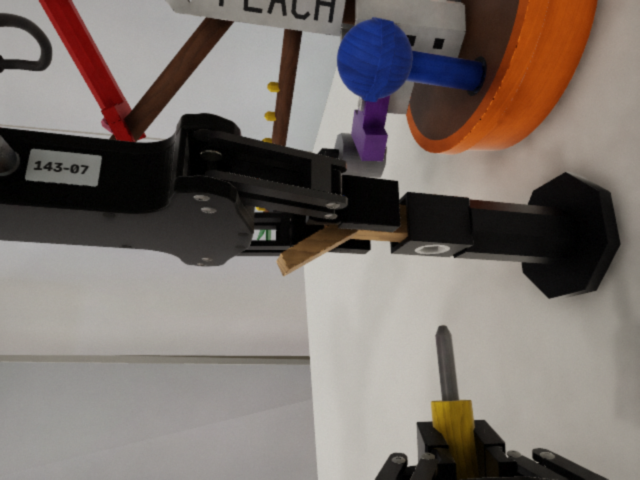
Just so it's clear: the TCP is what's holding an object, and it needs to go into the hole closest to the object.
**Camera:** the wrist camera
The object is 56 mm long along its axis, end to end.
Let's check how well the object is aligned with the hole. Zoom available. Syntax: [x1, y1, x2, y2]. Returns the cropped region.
[310, 210, 510, 410]
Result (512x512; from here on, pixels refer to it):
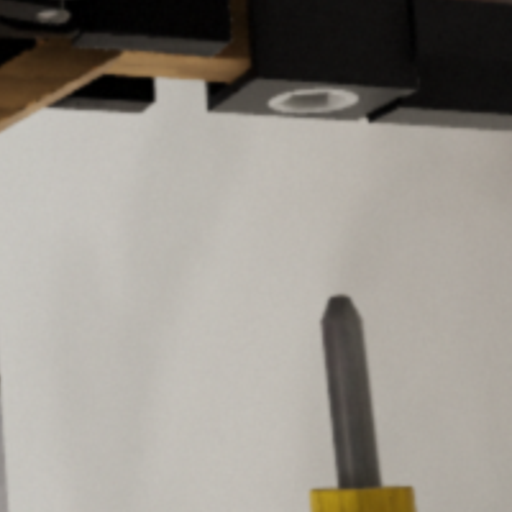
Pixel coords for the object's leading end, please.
(339, 296)
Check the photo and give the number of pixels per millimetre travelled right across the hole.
6.5
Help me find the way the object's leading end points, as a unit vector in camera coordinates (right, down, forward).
[-0.03, -0.95, 0.30]
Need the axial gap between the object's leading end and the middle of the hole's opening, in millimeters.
29.9 mm
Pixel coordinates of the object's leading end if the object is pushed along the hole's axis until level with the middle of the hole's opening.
(325, 110)
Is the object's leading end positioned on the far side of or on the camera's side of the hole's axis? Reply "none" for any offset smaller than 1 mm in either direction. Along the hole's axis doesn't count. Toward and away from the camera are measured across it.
far side
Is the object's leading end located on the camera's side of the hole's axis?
no
